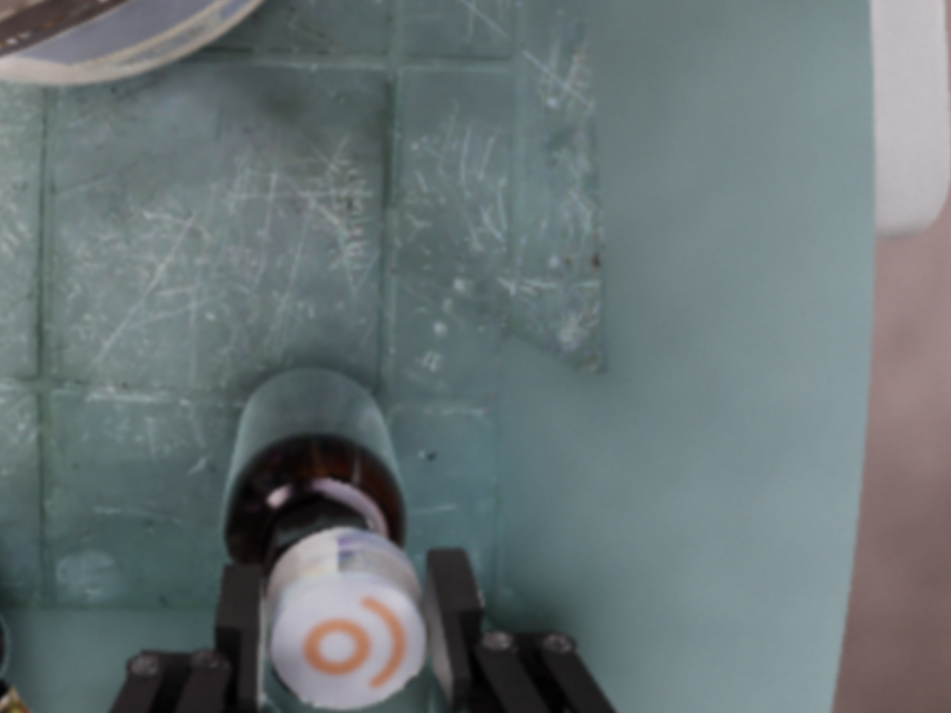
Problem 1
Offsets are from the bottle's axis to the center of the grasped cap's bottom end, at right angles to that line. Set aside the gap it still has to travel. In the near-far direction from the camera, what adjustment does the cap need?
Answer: Move it farther from the camera.

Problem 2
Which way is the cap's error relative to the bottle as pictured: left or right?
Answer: Right

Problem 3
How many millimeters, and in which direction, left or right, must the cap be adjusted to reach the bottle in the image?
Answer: 2.7 mm, left
